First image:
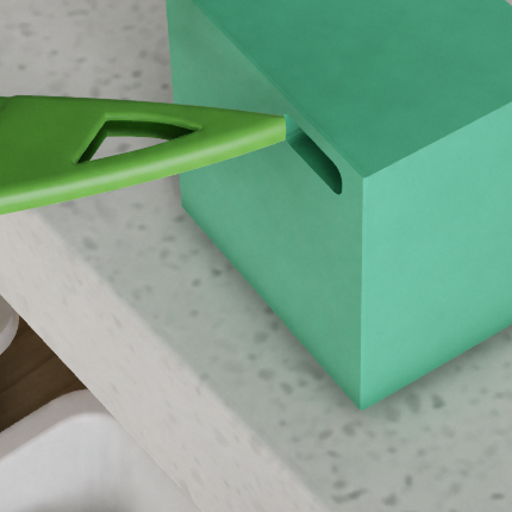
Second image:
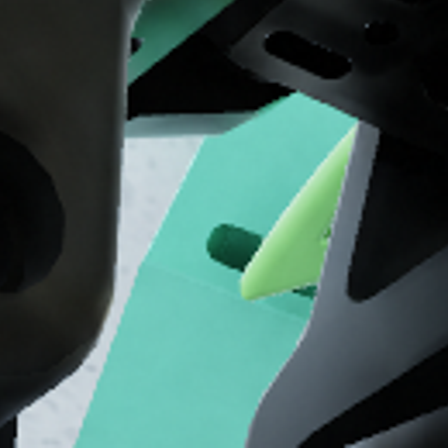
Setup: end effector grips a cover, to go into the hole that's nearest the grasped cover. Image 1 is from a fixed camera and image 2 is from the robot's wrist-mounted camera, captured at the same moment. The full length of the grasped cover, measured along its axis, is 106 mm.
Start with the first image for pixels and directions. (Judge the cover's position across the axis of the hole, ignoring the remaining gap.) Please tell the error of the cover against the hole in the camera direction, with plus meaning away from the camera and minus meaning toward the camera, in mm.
-9.3 mm
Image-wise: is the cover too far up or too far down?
Too far up
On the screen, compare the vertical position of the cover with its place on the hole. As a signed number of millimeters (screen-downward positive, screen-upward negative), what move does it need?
+5.1 mm
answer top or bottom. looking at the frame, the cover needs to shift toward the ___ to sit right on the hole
bottom
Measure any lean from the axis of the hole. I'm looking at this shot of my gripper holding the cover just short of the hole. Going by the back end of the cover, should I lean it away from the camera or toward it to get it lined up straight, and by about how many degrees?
Toward the camera, 16°
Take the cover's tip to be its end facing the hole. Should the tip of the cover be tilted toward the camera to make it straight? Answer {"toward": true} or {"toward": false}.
{"toward": false}
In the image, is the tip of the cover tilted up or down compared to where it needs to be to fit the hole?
down
